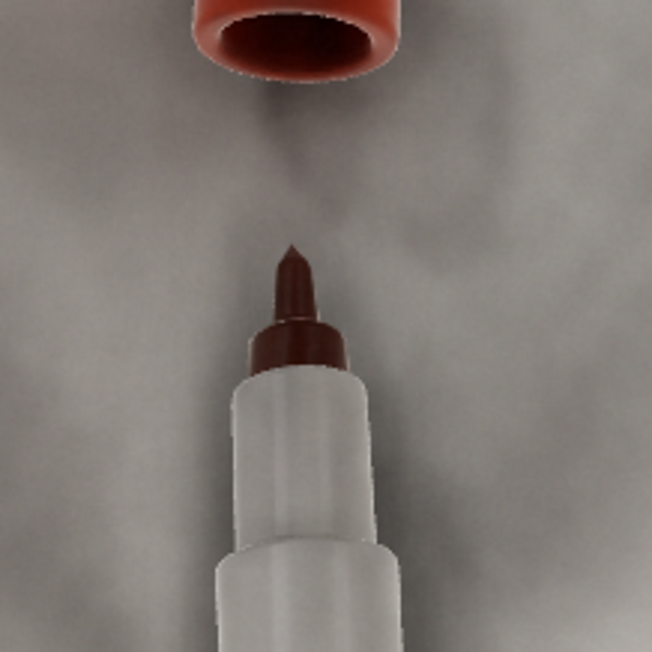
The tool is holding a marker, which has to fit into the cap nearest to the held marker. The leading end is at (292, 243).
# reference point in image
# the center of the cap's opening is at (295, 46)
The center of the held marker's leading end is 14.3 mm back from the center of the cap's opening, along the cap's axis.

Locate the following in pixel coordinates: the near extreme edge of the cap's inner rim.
(296, 15)

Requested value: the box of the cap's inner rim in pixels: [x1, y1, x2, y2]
[221, 15, 370, 74]

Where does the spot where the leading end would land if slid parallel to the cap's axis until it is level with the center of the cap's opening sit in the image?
(299, 44)

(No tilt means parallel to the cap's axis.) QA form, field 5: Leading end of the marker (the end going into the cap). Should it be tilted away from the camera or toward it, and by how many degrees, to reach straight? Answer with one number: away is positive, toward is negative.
-13°

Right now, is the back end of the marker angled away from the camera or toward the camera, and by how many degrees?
Toward the camera, 13 degrees

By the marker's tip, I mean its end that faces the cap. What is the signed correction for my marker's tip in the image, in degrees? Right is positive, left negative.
5°

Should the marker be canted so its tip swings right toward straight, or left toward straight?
Right

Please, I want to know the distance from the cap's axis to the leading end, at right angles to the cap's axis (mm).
1 mm
